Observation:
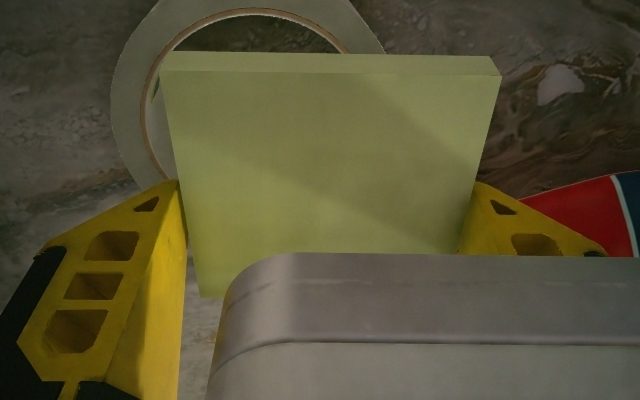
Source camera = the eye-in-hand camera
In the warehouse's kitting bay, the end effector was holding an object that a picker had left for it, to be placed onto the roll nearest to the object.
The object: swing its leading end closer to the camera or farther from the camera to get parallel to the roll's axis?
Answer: Farther

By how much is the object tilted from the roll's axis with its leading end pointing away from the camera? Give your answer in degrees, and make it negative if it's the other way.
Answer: -7

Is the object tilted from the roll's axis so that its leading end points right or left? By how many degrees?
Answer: Right, 6 degrees

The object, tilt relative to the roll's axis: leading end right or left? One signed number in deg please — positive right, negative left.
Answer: 6

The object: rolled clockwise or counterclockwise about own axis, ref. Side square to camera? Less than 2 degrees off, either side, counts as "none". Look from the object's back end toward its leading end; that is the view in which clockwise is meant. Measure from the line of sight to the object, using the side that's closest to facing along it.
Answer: Clockwise

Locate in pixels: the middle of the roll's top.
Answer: (259, 127)

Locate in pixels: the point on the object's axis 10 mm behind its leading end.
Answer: (326, 202)

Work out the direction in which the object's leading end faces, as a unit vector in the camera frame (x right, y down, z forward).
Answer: [-0.01, -0.63, 0.77]

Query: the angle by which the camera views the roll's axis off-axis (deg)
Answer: 24 degrees

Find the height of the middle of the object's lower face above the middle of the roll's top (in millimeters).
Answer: 41 mm

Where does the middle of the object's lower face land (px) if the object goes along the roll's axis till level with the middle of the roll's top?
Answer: (312, 121)
